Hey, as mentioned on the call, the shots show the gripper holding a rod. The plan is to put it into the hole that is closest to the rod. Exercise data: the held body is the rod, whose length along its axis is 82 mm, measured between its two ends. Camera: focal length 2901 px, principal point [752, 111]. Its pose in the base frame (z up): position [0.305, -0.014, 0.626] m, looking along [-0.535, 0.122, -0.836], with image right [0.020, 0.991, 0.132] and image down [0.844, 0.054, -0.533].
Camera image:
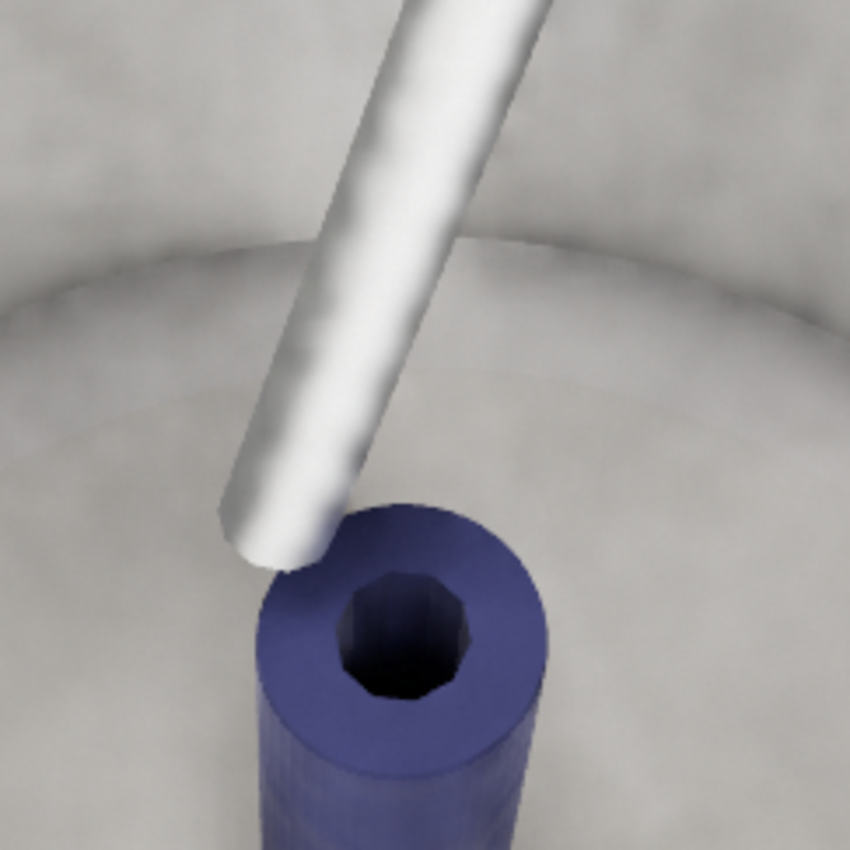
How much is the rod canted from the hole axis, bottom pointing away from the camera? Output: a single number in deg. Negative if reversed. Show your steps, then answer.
Bottom at [276, 522]
30 mm back along its center line: [451, 71]
If it were straight, that would be at [272, 207]
The difference has a component of 166.3 px further from the camera
At about 20.91 px/mm, that's 166.3 / 20.91 = 8.0 mm
Its top leans asin(8.0 / 30) = 15° that way, so its bottom points nearer to the camera
So: -15
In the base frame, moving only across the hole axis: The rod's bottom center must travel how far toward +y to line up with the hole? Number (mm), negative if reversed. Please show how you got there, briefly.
Move to the right ≈ 6.3 mm, along [-0.02, 1.00, 0.00]
Move further from the camera ≈ -4.5 mm, along [-1.00, -0.02, 0.00]
y: 6.3 × 1.0 + -4.5 × -0.02 = 6.4 mm
So: 6.4
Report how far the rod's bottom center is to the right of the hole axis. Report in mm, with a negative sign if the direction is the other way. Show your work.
Bottom at [276, 522], hole at [403, 635]
Gap along the axis ≈ 3.0 mm
Pushed straight in, it lands at [276, 548]
Its miss has a component of 129.5 px to the left
Scale that way ≈ 20.71 px/mm
Offset = 129.5 / 20.71 = 6.3 mm
So: -6.3
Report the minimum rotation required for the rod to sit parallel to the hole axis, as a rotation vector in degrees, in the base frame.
[13, 16, 0]
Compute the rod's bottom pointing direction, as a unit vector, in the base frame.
[0.27, -0.23, -0.94]
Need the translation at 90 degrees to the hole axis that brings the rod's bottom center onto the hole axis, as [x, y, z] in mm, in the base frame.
[4.3, 6.4, 0.0]
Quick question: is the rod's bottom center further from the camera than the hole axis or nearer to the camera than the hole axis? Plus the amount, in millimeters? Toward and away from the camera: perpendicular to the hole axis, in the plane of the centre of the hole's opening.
further, 4.5 mm
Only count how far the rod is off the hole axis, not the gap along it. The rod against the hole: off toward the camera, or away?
away
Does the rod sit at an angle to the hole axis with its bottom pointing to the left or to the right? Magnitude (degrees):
left, 14°
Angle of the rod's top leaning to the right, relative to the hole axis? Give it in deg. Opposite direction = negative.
14
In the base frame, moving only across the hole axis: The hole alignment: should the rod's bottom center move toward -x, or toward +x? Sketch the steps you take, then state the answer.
Move to the right ≈ 6.3 mm, along [-0.02, 1.00, 0.00]
Move further from the camera ≈ -4.5 mm, along [-1.00, -0.02, 0.00]
x: 6.3 × -0.02 + -4.5 × -1.0 = 4.4 mm
So: +x
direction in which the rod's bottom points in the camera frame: [-0.34, 0.71, 0.61]
